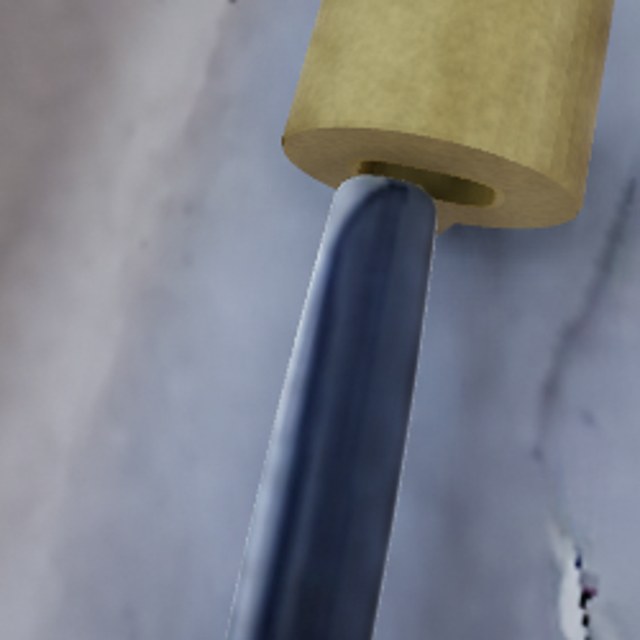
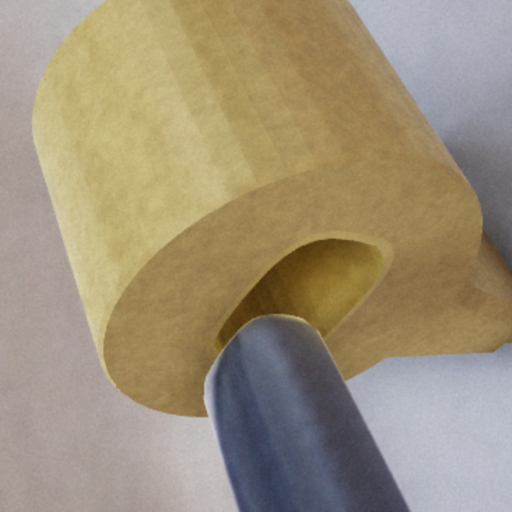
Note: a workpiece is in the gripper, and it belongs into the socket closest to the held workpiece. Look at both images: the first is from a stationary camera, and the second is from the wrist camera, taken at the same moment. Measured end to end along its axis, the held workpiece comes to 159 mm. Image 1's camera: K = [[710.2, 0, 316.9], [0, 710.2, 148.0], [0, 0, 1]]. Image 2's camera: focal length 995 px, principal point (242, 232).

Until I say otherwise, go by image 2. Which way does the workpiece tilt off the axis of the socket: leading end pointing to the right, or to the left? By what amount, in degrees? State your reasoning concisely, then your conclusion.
Leading end at (249, 339)
10 mm back along its center line: (287, 432)
If it were straight, that would be at (289, 434)
The difference has a component of 0.9 px to the left
At about 11.94 px/mm, that's 0.9 / 11.94 = 0.1 mm
Its tail end leans asin(0.1 / 10) = 1° that way, so its leading end points to the right
Answer: 1° right

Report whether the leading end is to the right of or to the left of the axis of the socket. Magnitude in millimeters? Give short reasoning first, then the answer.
Leading end at (249, 339), socket at (299, 304)
Gap along the axis ≈ 1.5 mm
Pushed straight in, it lands at (244, 326)
Its miss has a component of 59.1 px to the left
Scale that way ≈ 10.99 px/mm
Offset = 59.1 / 10.99 = 5.4 mm
Answer: 5.4 mm left

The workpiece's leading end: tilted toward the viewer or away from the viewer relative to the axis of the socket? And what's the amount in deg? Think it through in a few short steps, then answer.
Leading end at (249, 339)
10 mm back along its center line: (287, 432)
If it were straight, that would be at (289, 434)
The difference has a component of 3.1 px toward the viewer
At about 5.07 px/mm, that's 3.1 / 5.07 = 0.6 mm
Its tail end leans asin(0.6 / 10) = 3° that way, so its leading end points away from the viewer
Answer: 3° away
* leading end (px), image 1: (391, 180)
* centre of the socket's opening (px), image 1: (424, 184)
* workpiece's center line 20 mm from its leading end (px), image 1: (357, 349)
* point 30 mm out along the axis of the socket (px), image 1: (368, 434)
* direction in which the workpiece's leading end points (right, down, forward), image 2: [-0.31, -0.71, 0.64]
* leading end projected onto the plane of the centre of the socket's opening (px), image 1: (393, 169)

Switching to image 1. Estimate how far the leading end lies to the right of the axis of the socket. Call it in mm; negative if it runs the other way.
-4.0
